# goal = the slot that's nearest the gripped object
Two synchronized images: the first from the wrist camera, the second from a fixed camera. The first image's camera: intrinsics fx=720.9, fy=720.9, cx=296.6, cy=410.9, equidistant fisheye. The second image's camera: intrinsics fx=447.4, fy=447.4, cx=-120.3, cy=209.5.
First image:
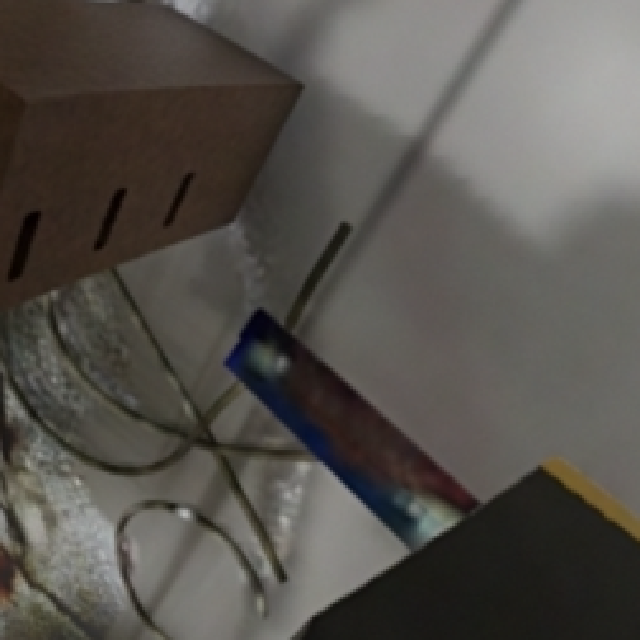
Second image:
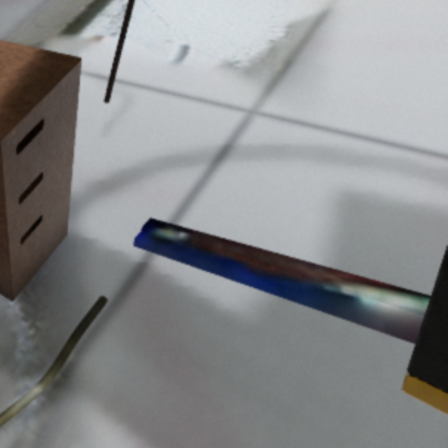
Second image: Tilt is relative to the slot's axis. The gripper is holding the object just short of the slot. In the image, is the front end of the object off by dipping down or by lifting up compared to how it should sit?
down
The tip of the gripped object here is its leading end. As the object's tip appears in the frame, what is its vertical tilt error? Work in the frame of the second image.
Tip tilted down
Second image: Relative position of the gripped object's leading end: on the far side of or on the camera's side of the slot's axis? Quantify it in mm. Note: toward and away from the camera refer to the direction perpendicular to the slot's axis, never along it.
2.1 mm to the camera's side
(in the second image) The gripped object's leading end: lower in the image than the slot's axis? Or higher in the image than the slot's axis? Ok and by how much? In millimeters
1.0 mm higher
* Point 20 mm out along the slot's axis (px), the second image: [95, 215]
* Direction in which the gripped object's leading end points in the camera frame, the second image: [-0.64, -0.29, 0.71]
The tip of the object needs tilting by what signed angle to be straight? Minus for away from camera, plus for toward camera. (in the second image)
+7°
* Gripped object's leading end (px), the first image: [241, 335]
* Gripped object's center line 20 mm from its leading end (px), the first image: [332, 419]
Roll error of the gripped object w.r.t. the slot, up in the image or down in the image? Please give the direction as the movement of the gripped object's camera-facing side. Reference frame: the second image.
Up
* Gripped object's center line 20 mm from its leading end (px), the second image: [234, 260]
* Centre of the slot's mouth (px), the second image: [31, 188]
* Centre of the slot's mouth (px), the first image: [109, 220]
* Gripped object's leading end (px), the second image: [140, 231]
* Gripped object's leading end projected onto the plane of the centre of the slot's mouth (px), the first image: [100, 224]
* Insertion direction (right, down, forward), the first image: [-0.78, -0.62, 0.12]
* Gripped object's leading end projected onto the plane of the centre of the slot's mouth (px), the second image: [30, 184]
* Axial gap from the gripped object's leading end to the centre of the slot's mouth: 32.1 mm
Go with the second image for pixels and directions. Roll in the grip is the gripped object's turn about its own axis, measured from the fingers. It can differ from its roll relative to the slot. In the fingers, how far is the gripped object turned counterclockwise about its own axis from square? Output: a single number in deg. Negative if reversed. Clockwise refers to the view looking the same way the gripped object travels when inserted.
-15
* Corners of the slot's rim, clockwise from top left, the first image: [114, 190], [129, 186], [104, 247], [91, 252]
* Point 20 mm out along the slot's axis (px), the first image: [194, 285]
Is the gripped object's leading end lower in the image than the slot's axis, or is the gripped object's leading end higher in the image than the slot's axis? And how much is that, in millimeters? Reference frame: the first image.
1.7 mm lower
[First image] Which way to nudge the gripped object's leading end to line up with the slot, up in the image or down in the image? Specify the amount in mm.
1.7 mm up
